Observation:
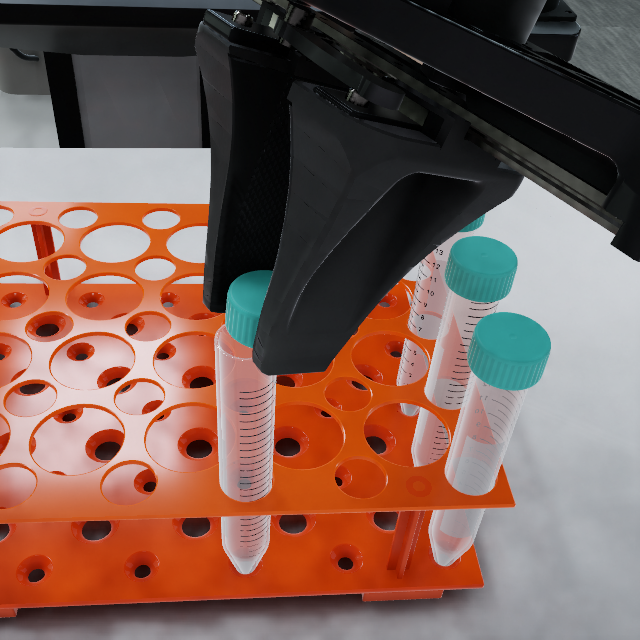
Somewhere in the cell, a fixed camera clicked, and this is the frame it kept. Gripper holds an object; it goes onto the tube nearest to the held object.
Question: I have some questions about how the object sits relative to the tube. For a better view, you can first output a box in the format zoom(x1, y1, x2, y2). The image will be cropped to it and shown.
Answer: zoom(200, 220, 390, 410)
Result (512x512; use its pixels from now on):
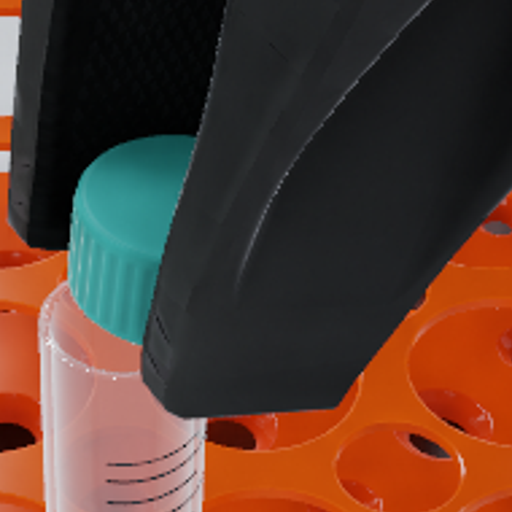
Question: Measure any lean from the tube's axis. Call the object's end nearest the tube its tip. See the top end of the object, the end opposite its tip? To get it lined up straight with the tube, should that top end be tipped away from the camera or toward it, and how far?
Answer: Toward the camera, 2.0 degrees.
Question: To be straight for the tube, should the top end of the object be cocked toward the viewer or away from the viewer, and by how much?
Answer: Toward the viewer, 2.0°
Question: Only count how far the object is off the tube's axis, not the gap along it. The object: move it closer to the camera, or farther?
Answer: Closer
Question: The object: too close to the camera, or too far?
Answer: Too far
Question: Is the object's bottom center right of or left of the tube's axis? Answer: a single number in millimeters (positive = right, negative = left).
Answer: +5.0
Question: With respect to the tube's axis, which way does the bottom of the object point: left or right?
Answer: left
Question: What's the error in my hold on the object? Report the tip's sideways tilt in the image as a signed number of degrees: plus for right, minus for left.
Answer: -3.4°
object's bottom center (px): (176, 281)
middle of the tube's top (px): (124, 320)
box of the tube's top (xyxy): [38, 264, 209, 380]
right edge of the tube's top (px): (210, 322)
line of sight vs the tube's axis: 47.2°
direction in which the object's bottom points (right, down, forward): [-0.13, 0.77, 0.62]
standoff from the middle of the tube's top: 2.4 mm
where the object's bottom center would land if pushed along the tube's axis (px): (176, 299)
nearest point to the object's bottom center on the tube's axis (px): (124, 302)
